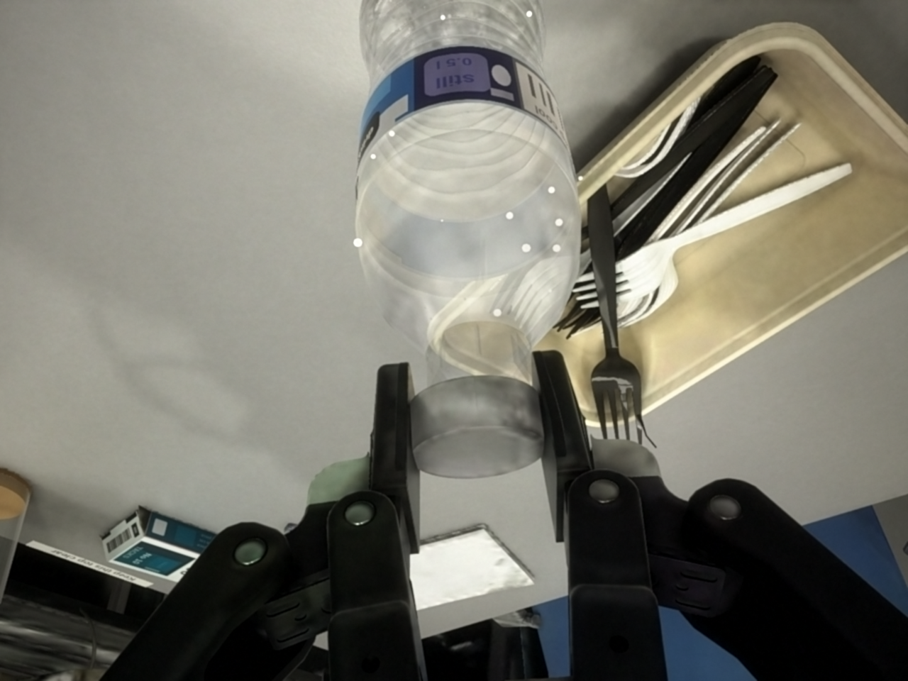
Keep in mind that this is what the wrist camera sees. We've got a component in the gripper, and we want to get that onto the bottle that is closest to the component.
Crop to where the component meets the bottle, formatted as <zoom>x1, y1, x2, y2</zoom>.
<zoom>350, 270, 600, 520</zoom>
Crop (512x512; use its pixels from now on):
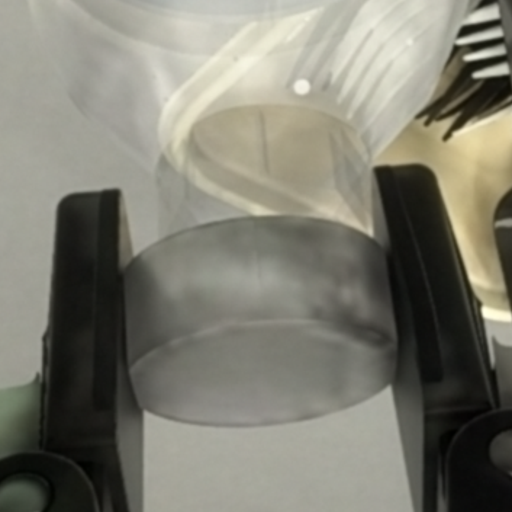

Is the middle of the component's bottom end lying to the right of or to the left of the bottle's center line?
Left

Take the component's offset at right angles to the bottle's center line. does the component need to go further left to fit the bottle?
no

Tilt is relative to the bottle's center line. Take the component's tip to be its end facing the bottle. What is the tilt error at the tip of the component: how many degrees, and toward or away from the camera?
10.1° toward the camera

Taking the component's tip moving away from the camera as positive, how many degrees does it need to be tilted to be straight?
10.1°

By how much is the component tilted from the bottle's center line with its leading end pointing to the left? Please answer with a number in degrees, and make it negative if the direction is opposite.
+1.3

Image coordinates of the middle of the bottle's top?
(268, 239)

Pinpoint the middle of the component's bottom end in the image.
(253, 275)

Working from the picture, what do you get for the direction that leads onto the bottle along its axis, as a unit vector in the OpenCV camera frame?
[-0.04, -0.76, 0.65]

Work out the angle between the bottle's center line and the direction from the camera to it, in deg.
53.0°

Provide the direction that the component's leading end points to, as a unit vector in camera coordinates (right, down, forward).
[-0.07, -0.86, 0.51]

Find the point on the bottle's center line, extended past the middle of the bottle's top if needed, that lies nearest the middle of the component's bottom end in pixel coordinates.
(271, 275)

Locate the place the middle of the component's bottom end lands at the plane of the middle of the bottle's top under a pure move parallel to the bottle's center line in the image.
(251, 239)
